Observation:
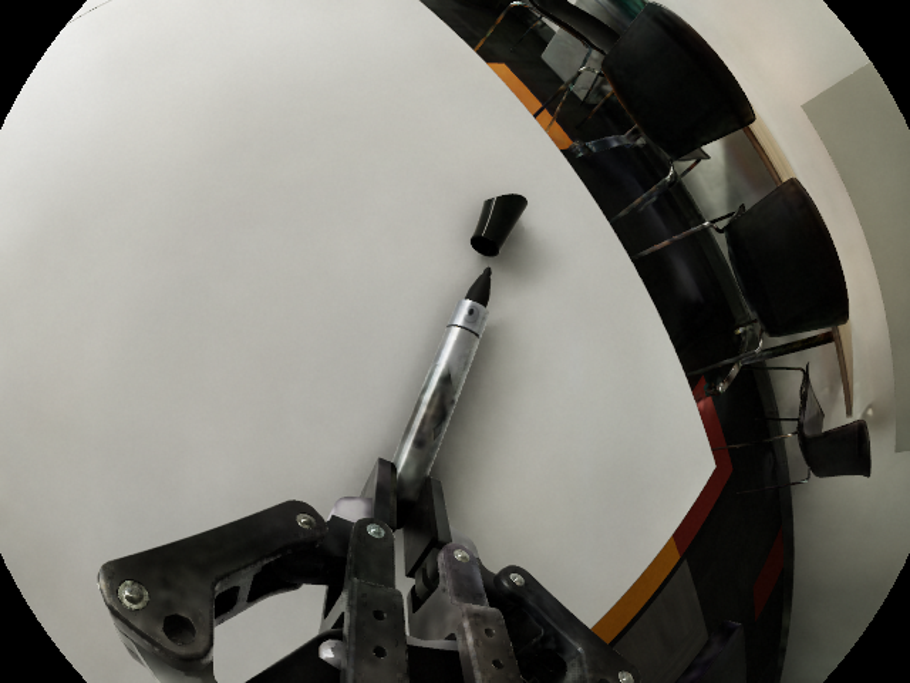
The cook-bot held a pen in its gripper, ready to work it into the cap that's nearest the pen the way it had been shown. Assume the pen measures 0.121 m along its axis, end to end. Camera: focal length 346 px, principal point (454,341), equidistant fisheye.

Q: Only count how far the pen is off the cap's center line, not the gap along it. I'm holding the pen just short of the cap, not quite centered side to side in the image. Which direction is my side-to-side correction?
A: Leftward.

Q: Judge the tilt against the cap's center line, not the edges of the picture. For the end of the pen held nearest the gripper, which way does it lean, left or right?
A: right

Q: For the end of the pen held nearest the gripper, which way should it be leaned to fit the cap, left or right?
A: left

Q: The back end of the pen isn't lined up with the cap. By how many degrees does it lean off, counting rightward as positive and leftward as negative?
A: +5°

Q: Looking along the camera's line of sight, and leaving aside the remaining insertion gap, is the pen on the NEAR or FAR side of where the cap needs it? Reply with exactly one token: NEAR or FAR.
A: NEAR

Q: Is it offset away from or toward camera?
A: Toward

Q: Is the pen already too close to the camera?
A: Yes
